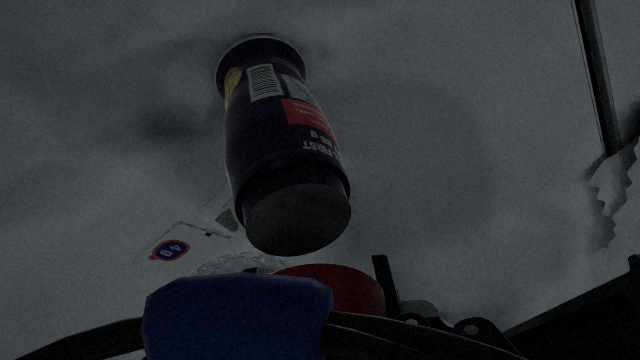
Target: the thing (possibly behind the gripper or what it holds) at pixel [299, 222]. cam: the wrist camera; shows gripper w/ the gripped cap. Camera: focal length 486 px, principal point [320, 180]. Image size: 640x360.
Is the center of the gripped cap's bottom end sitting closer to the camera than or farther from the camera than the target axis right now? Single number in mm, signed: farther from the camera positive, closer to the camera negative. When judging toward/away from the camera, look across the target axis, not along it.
12.6
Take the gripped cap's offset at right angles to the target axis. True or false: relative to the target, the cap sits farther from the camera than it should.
True
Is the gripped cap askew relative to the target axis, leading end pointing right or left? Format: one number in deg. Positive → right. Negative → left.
10
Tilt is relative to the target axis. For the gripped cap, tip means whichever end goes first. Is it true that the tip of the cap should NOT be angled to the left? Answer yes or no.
no
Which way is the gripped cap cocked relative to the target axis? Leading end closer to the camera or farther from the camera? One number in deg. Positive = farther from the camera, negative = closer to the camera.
2
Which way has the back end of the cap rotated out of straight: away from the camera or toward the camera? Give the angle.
Toward the camera, 2°
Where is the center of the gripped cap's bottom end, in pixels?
[315, 304]
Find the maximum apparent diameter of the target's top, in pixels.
107
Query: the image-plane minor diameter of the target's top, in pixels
69
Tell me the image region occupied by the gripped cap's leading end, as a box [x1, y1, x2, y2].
[246, 263, 384, 338]
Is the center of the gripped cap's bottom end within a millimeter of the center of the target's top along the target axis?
No
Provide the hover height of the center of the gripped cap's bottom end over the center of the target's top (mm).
29.2
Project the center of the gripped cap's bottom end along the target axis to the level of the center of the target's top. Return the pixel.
[300, 243]
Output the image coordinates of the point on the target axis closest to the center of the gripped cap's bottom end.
[315, 284]
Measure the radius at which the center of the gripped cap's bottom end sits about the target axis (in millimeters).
12.8
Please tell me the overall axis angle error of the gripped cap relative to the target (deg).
10
